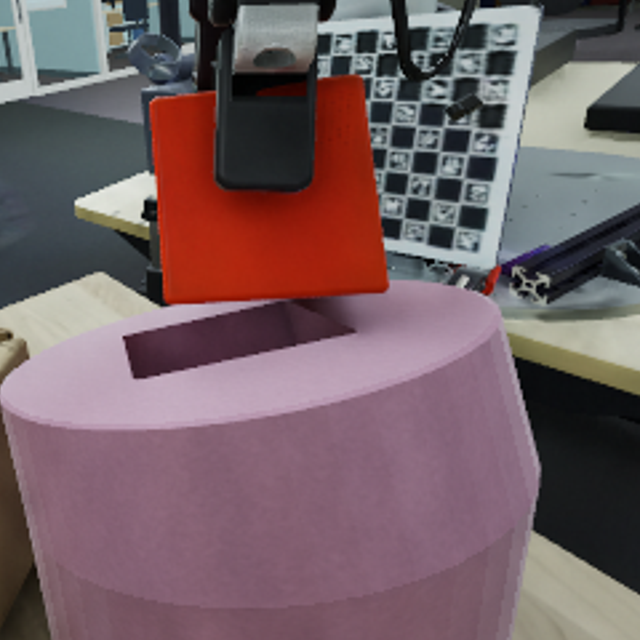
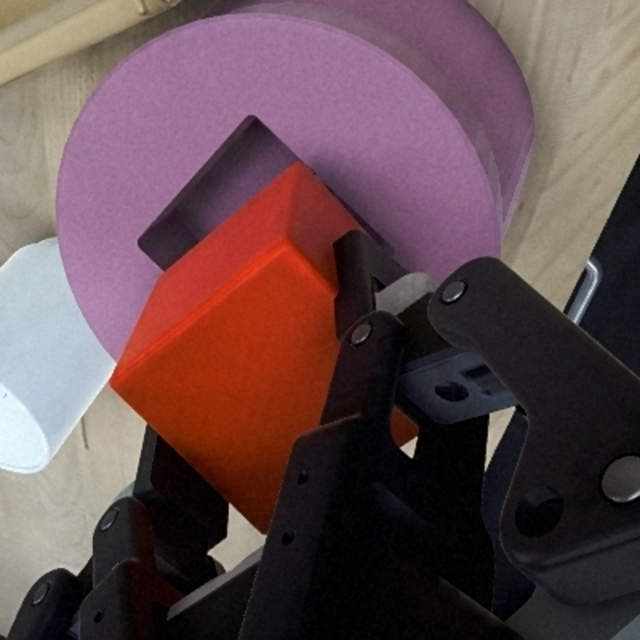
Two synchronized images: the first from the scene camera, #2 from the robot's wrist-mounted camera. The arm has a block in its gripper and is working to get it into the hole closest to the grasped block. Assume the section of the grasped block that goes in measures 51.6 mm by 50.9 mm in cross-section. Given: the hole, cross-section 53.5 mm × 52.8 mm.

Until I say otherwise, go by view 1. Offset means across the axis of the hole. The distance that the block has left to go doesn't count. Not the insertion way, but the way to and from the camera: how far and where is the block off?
4 mm too far from the camera
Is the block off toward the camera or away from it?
away
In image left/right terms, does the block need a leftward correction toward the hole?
Yes
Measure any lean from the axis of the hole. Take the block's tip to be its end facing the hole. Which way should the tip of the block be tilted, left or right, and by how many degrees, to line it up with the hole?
Right, 8 degrees
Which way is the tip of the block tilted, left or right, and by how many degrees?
Left, 8 degrees
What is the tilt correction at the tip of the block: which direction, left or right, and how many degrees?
Right, 8°
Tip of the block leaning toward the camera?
Yes
